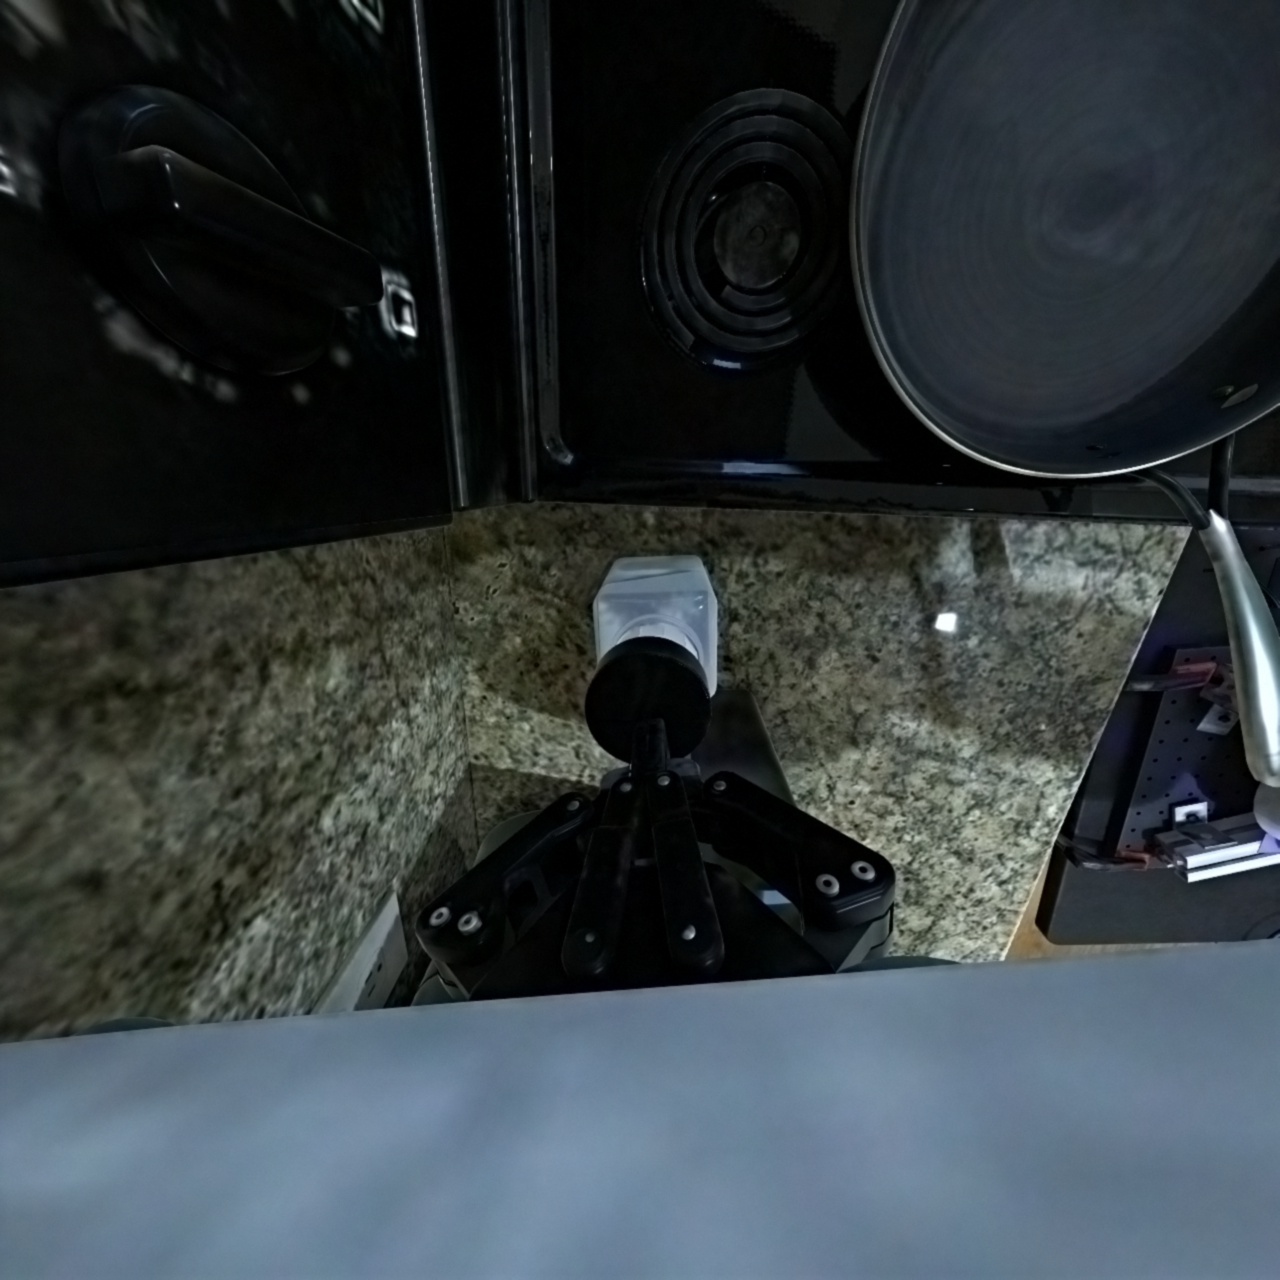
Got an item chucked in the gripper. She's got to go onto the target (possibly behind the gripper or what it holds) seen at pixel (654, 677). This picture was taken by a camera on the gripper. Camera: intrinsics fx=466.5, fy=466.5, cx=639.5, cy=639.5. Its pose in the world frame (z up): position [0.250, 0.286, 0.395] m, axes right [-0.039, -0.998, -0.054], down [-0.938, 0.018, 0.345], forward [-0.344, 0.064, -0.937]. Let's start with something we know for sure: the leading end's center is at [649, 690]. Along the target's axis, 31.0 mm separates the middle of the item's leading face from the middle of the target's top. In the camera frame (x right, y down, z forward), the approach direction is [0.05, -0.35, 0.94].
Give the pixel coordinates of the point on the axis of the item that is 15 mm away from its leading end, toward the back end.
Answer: [647, 706]
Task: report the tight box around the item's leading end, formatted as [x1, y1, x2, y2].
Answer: [591, 635, 708, 741]
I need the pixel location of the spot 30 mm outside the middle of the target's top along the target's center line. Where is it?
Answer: [653, 703]
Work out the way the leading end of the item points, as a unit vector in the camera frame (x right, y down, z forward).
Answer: [0.07, -0.34, 0.94]
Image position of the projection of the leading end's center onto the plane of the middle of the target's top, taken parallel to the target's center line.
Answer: [651, 664]
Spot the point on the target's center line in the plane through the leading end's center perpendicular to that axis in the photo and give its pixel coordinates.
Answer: [653, 704]
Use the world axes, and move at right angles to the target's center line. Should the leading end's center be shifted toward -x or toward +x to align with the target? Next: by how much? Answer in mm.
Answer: 7.3 mm -x
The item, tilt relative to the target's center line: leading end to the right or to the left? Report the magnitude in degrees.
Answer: 0.9° right
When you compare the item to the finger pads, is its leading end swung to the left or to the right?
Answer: right
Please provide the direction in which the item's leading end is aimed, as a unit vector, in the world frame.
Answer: [0.00, -0.02, -1.00]
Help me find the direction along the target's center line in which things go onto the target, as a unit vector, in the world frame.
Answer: [0.00, 0.00, -1.00]
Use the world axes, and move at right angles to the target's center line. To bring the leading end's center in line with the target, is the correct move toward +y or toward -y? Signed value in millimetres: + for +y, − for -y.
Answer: -1.5
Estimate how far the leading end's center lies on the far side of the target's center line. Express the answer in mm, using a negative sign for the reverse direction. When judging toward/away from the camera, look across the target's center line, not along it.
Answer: -7.2
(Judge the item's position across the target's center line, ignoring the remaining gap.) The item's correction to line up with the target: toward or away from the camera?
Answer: Away
